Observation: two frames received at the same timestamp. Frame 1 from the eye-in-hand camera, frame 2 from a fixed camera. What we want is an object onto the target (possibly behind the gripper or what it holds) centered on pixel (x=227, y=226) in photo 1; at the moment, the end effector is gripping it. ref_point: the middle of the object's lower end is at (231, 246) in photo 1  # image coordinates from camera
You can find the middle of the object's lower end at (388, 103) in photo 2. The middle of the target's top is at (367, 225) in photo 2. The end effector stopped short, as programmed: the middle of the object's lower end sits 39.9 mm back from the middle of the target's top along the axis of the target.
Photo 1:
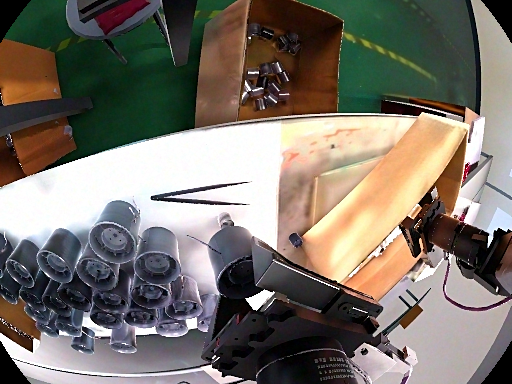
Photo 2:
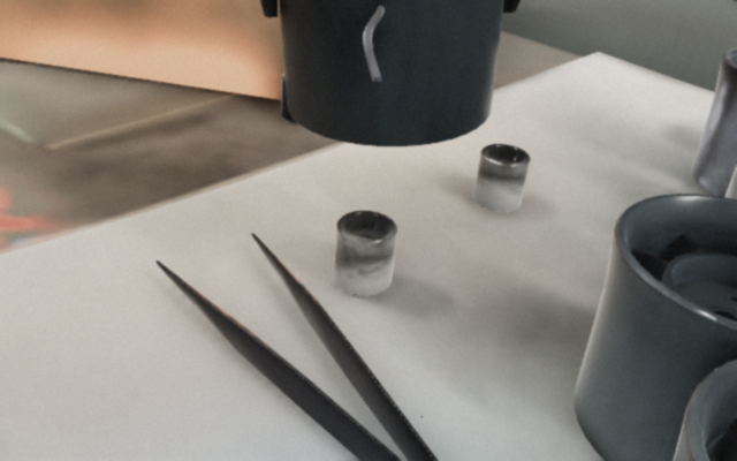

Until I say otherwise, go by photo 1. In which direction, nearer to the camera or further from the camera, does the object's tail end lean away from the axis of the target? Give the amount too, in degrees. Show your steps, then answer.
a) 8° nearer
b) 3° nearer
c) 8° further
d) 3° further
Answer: Leading end at (231, 246)
50 mm back along its center line: (247, 279)
If it were straight, that would be at (245, 281)
The difference has a component of 1.6 px nearer to the camera
At about 0.66 px/mm, that's 1.6 / 0.66 = 2.4 mm
Its tail end leans asin(2.4 / 50) = 3° that way, so its leading end points further from the camera
So: b

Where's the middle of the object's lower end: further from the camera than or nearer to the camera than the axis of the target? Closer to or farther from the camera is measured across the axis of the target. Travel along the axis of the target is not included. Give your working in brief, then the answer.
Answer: Photo 1: leading end at (231, 246), target at (227, 226)
Photo 2: leading end at (388, 103), target at (367, 225)
Let g be the gap along the axis, d the offset away from photo 1's camera, and s the offset to the right in photo 1
s ≈ -4.6 mm
In photo 1 it looks 21.9 mm out along the axis: 0.61 g + 0.8 d + 0.01 s = 21.9
In photo 2 it looks 31.7 mm out along the axis: 0.86 g + 0.44 d + 0.27 s = 31.7
Solving: g = 39.8 mm, d = -2.9 mm
So: Nearer

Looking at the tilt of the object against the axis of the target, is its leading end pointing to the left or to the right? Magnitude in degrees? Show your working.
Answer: Leading end at (231, 246)
50 mm back along its center line: (247, 279)
If it were straight, that would be at (245, 281)
The difference has a component of 3.5 px to the right
At about 1.13 px/mm, that's 3.5 / 1.13 = 3.1 mm
Its tail end leans asin(3.1 / 50) = 4° that way, so its leading end points to the left
So: Left, 4°
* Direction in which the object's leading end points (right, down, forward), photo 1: [-0.38, -0.36, 0.85]
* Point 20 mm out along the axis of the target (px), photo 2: (373, 163)
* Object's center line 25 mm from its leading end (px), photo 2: (391, 5)
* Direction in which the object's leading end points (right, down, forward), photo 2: [-0.01, 0.85, 0.53]
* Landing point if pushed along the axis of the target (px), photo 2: (375, 234)
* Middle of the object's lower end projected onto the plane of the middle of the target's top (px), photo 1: (223, 225)

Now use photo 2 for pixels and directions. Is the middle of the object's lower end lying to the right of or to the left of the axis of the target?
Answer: Right
